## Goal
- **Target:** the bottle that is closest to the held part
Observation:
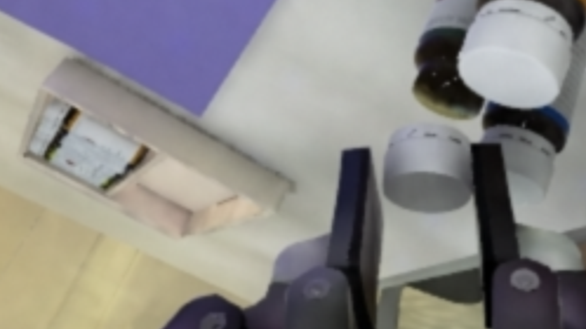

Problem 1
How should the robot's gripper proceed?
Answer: Tilt the held part's back end 14° left and 8° to the far side, pivoting on its leading end. Move the held part 3 mm to the near side. Then guide it straight on.

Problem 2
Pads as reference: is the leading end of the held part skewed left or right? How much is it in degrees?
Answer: 5° right
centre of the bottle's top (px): (446, 99)
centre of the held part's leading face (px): (430, 145)
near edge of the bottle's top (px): (452, 82)
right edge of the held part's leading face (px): (471, 151)
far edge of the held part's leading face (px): (423, 165)
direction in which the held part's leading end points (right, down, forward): [0.10, -0.82, 0.57]
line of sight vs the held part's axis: 58°
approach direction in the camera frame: [0.35, -0.83, 0.44]
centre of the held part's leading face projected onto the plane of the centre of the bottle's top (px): (445, 105)
